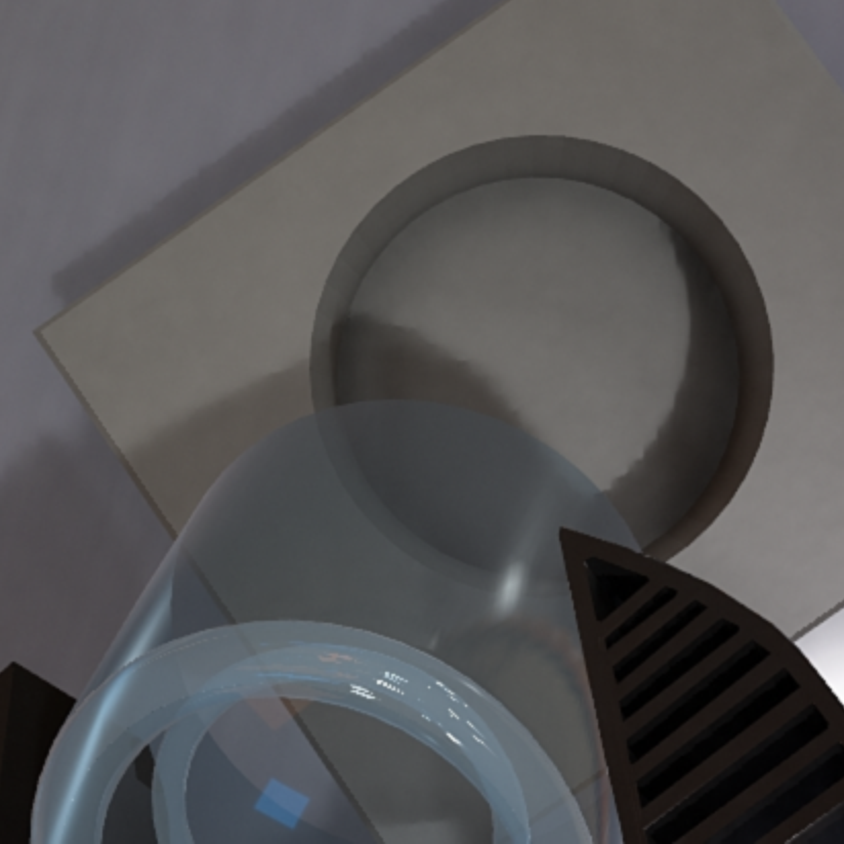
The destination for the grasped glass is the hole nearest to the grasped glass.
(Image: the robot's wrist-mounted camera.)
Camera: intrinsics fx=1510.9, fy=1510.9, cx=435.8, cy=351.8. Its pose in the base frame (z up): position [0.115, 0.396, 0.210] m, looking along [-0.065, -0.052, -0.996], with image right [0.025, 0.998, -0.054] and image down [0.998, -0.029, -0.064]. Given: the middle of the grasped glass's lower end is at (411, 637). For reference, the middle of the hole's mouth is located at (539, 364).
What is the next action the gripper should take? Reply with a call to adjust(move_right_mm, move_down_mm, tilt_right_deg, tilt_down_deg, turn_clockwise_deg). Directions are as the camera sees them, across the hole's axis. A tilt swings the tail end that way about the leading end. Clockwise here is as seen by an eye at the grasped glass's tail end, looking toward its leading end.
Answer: adjust(13.1, -28.2, 7, -20, 0)
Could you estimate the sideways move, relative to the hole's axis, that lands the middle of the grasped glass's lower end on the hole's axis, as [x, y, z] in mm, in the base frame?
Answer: [-27.8, 13.9, 0.0]
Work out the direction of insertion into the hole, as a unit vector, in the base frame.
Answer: [0.00, 0.00, -1.00]
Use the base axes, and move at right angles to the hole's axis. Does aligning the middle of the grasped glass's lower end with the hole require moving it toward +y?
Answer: yes
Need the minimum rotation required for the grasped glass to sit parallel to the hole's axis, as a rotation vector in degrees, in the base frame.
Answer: [-7, -20, 0]
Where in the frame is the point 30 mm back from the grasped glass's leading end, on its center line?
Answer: (343, 806)
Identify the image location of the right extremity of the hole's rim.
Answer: (774, 363)
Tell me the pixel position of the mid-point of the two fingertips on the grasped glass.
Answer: (340, 620)
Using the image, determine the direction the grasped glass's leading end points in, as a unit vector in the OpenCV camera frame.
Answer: [0.17, -0.28, 0.95]
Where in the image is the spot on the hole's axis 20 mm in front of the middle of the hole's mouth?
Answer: (542, 352)
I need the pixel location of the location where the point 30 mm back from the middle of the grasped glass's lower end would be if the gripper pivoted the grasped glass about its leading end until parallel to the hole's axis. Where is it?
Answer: (384, 684)
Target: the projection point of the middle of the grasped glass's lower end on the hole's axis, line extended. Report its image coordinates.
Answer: (542, 355)
